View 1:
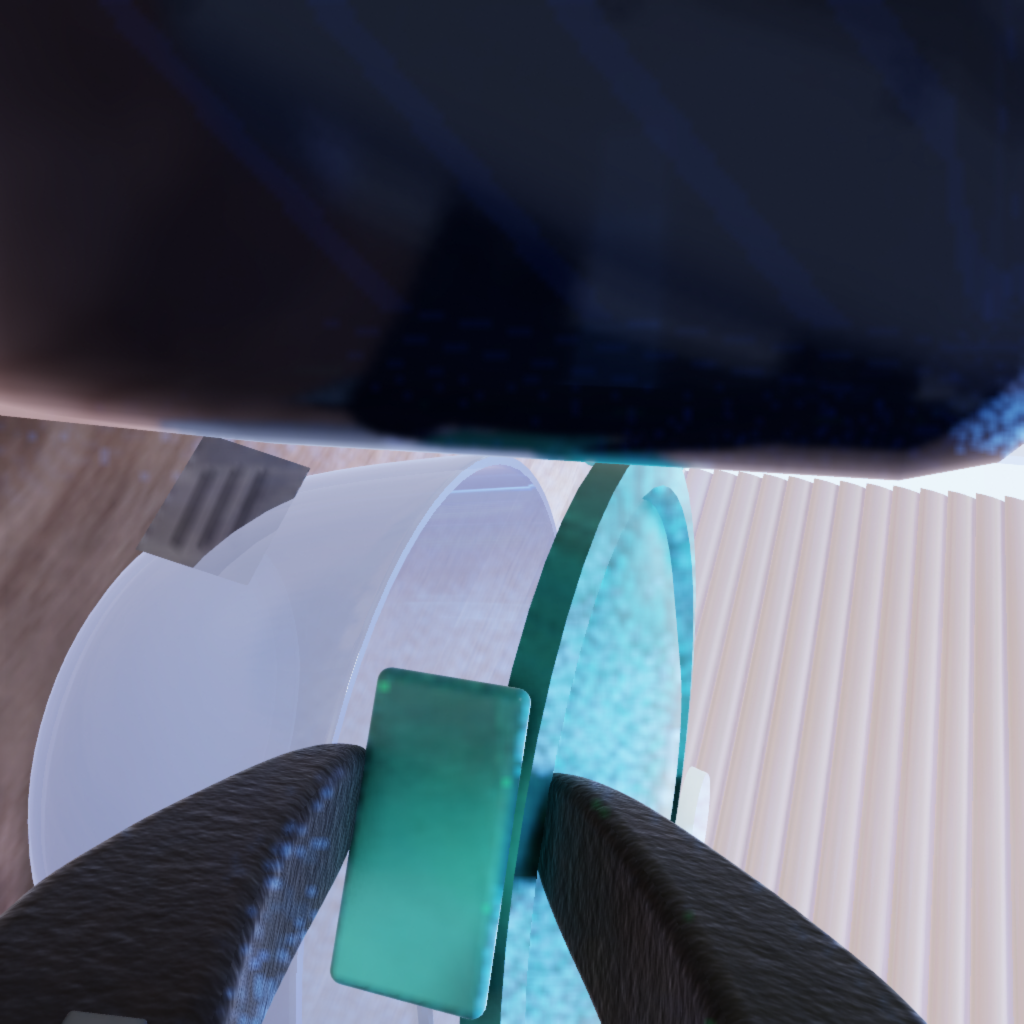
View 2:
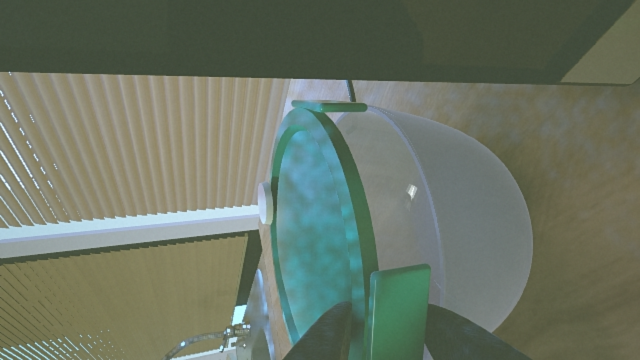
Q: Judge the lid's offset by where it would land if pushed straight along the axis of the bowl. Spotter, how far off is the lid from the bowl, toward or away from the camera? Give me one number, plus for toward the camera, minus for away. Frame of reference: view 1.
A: -5.6 mm

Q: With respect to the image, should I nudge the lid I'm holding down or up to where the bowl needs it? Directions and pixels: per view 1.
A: down

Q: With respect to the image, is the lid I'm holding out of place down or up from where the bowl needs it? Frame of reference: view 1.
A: up
